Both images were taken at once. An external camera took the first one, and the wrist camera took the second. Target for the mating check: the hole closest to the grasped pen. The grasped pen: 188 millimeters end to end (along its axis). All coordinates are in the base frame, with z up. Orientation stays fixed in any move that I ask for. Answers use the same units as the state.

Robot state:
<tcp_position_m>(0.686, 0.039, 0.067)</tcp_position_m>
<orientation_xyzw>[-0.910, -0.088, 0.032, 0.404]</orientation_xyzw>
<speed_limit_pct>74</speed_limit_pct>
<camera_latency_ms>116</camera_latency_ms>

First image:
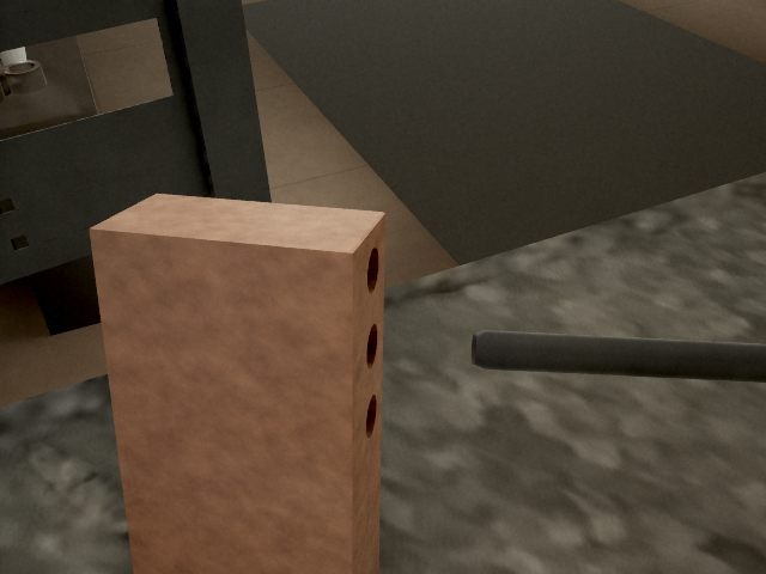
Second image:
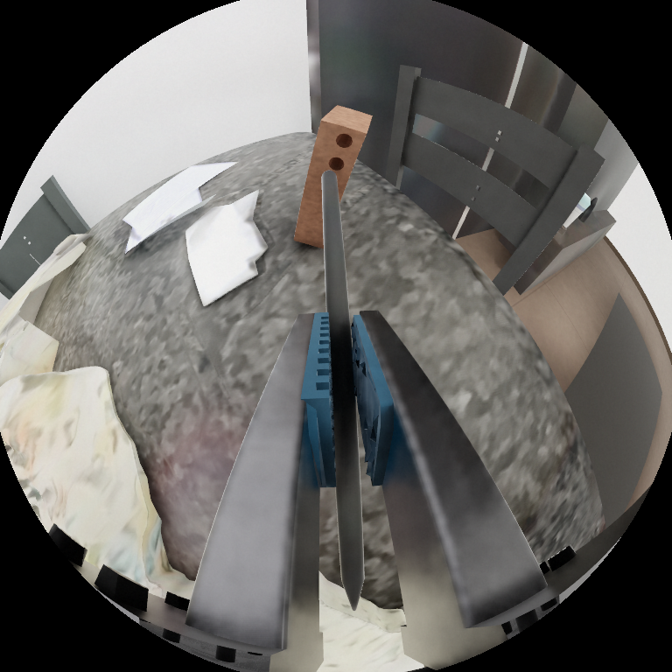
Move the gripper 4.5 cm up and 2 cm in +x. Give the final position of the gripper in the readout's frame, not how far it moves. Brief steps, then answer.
Now at (0.686, 0.039, 0.067)
Move by (0.020, 0.000, 0.045)
x: 0.686 + 0.020 = 0.706
y: 0.039 + 0.000 = 0.039
z: 0.067 + 0.045 = 0.112
=> (0.706, 0.039, 0.112)
